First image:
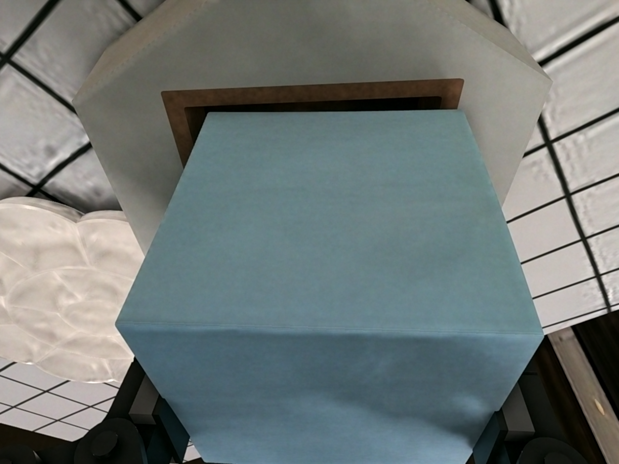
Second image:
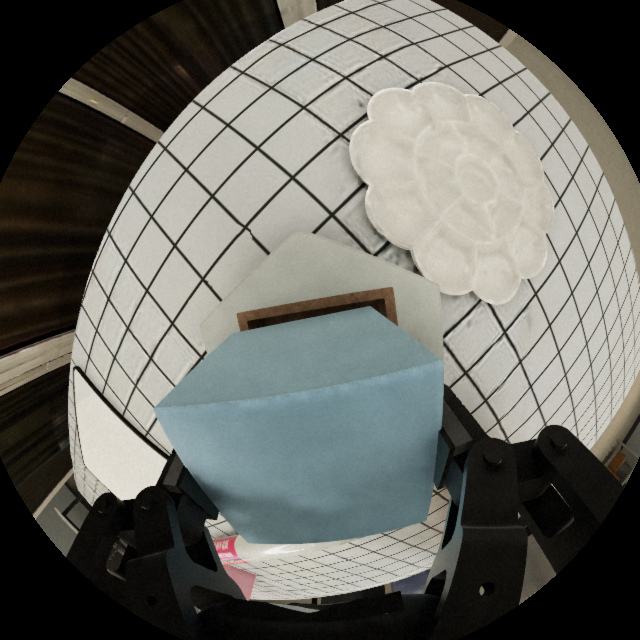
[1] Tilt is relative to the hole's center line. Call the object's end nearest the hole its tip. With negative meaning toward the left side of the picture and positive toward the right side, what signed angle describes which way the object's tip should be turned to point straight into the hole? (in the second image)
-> +6°
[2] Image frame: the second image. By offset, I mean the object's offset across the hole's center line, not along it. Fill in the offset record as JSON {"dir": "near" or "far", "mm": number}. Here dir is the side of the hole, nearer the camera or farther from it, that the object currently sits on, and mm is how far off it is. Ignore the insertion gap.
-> {"dir": "far", "mm": 3.0}
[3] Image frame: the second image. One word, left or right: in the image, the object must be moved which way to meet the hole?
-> right
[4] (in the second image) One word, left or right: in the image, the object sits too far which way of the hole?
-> left
